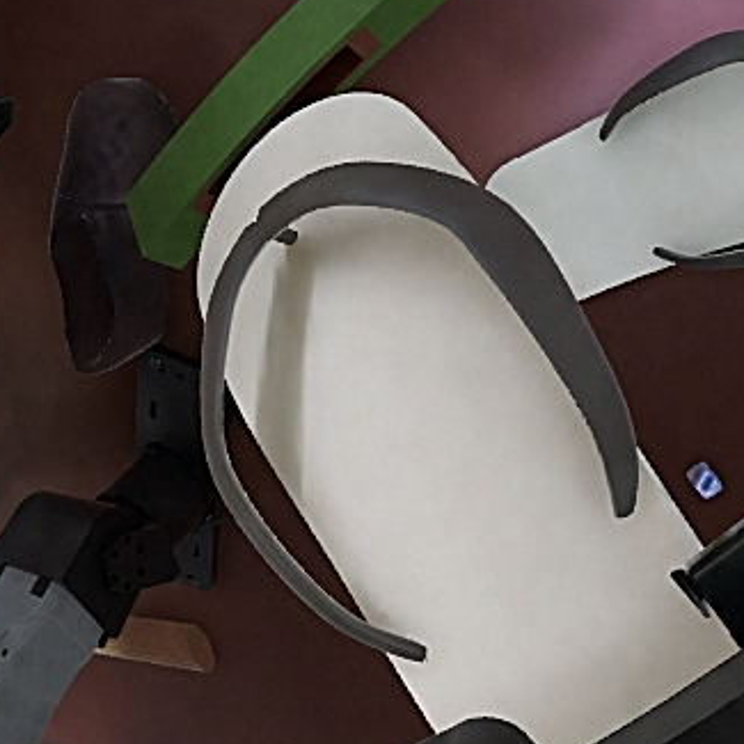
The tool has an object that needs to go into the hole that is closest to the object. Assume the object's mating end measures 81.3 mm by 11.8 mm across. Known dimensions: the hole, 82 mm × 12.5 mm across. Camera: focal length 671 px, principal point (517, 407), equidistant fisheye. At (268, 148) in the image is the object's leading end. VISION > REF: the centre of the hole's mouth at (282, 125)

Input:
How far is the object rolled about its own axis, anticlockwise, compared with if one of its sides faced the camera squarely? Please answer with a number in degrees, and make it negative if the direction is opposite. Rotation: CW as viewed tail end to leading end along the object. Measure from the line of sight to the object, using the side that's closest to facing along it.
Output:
19
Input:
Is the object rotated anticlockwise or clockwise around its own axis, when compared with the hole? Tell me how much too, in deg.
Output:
4° clockwise
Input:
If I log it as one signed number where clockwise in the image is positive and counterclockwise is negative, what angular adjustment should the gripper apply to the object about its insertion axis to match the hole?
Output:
-4°
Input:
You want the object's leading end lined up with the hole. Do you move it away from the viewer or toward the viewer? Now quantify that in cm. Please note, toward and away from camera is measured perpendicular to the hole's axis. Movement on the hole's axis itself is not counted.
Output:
0.29 cm away
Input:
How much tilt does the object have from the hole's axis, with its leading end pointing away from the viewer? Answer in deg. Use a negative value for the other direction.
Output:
5
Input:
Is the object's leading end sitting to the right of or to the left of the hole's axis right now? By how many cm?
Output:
0.94 cm left
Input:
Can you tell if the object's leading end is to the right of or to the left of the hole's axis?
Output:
left
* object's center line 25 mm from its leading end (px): (287, 184)
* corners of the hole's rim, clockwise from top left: (346, 44), (364, 60), (227, 202), (205, 192)
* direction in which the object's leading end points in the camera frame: [-0.53, -0.75, 0.40]
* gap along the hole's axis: 1.14 cm
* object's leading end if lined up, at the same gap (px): (291, 140)
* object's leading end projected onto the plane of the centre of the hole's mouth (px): (259, 133)
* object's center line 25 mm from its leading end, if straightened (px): (289, 187)
